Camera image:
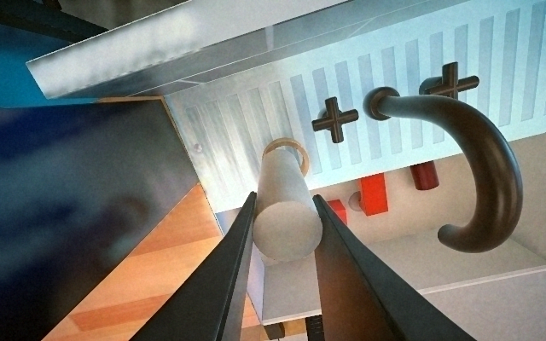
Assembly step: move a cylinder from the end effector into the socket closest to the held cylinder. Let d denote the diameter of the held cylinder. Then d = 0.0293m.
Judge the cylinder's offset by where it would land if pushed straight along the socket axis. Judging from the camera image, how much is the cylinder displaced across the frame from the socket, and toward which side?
5.3 mm toward the left

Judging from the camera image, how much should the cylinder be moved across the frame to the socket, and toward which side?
5.3 mm toward the right

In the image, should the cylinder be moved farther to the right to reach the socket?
Yes

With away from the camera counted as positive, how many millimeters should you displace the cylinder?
2.3 mm

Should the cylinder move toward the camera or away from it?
away
